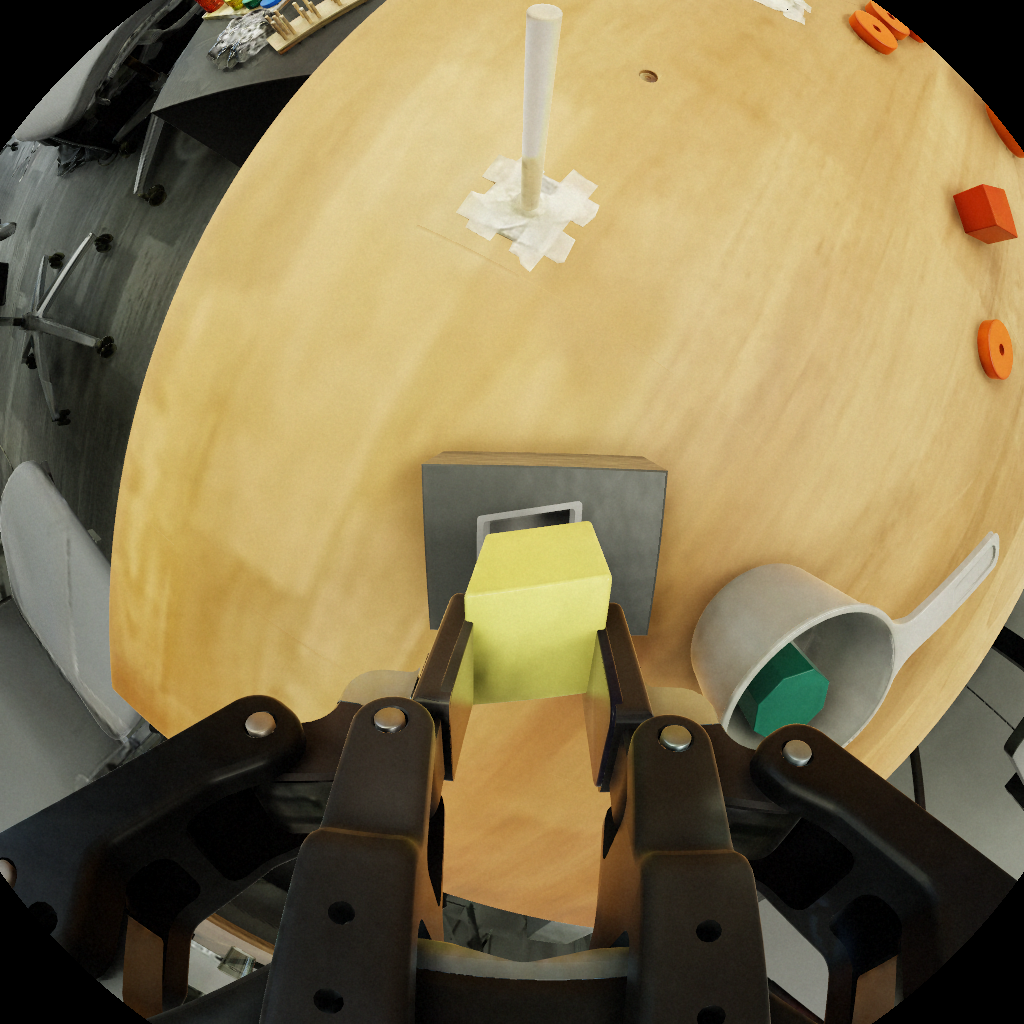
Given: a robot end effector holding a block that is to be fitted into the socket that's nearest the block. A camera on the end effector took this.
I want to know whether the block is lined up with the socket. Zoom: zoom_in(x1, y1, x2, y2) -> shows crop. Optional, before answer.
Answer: zoom_in(390, 370, 700, 680)
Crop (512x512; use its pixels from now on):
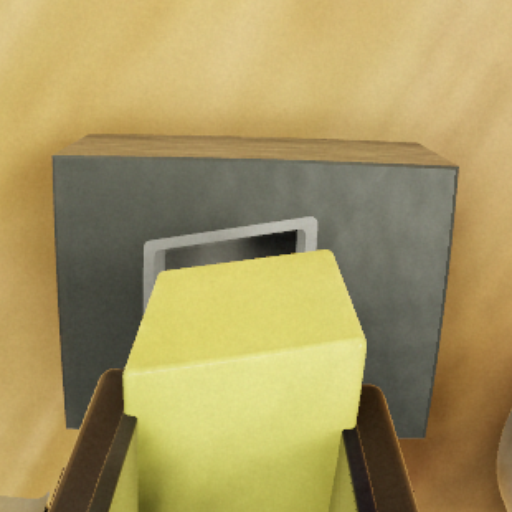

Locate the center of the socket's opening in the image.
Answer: [227, 312]

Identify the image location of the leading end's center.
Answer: [242, 338]

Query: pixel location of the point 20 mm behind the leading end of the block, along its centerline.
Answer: [241, 401]

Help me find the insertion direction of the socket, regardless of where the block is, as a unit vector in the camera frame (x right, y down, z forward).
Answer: [0.06, -0.26, 0.97]

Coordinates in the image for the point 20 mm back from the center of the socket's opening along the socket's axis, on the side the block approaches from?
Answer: [224, 353]

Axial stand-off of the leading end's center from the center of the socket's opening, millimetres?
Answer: 25 mm

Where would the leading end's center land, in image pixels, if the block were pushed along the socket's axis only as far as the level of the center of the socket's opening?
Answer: [242, 287]

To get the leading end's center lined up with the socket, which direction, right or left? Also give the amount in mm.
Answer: 3 mm left

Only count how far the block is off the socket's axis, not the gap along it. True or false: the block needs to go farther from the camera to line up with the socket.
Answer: True

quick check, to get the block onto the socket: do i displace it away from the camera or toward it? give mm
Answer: away from the camera, 5 mm

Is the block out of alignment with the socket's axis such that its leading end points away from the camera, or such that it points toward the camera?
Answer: Toward
